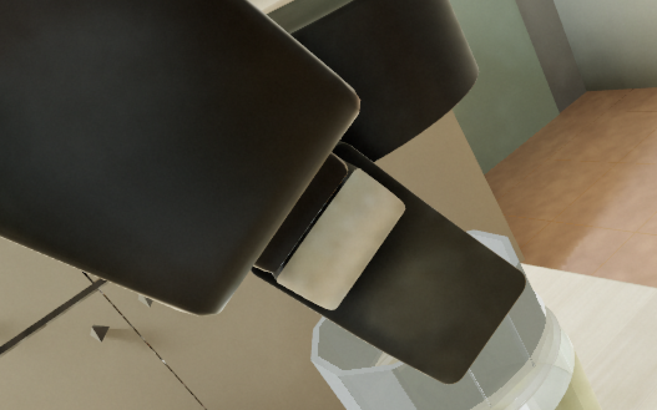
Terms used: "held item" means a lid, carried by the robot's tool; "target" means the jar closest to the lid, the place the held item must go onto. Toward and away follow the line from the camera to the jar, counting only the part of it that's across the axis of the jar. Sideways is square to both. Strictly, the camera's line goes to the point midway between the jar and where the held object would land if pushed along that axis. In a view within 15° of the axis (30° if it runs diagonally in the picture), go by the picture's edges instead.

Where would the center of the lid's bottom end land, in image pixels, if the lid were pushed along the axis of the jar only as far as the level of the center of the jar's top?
[432, 279]
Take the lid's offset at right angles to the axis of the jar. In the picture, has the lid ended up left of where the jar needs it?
No
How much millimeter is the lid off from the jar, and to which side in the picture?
4.9 mm to the right
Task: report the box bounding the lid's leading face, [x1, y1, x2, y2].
[216, 64, 480, 213]
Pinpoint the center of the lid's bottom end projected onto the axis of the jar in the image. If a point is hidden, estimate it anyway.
[324, 148]
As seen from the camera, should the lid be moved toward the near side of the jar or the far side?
near
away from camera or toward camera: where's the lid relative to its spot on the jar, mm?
away from camera, 2.1 mm
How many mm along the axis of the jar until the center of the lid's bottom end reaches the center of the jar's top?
31.5 mm
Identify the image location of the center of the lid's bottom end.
[349, 132]
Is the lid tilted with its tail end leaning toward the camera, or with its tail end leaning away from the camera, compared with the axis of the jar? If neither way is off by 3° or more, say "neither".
neither
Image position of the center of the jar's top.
[411, 296]
